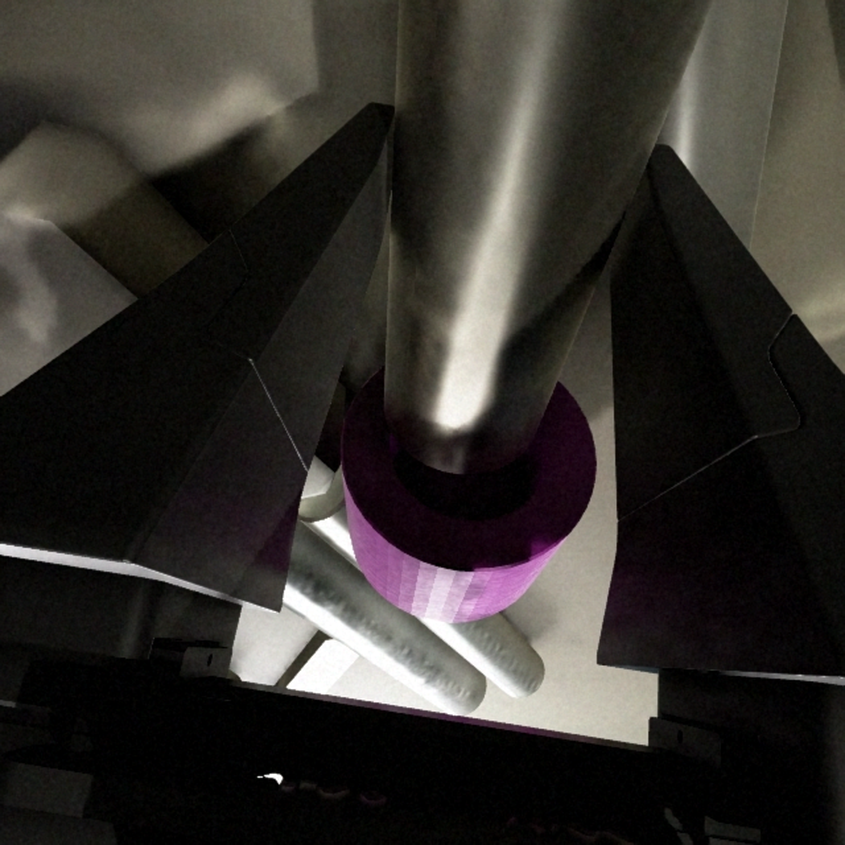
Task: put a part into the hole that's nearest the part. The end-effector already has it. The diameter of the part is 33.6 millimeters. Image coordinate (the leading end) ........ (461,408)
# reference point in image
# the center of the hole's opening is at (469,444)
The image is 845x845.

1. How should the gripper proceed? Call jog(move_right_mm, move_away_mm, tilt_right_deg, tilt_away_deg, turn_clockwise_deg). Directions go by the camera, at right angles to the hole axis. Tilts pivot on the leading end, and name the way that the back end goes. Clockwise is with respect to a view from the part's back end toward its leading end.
jog(3.6, -6.9, 0, -4, 0)
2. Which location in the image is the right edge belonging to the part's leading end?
(537,426)
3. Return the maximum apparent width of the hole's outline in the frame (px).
160 px
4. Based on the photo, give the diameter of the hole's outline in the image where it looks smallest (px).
140 px
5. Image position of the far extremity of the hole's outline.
(484,379)
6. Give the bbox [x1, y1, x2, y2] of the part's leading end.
[383, 348, 537, 477]
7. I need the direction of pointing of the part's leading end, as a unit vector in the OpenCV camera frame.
[-0.07, 0.54, 0.84]
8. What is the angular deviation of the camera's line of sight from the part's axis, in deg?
35 degrees
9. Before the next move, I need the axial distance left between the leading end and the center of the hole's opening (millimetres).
2.2 mm
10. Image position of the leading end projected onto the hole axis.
(470,439)
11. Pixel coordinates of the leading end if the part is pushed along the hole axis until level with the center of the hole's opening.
(459,413)
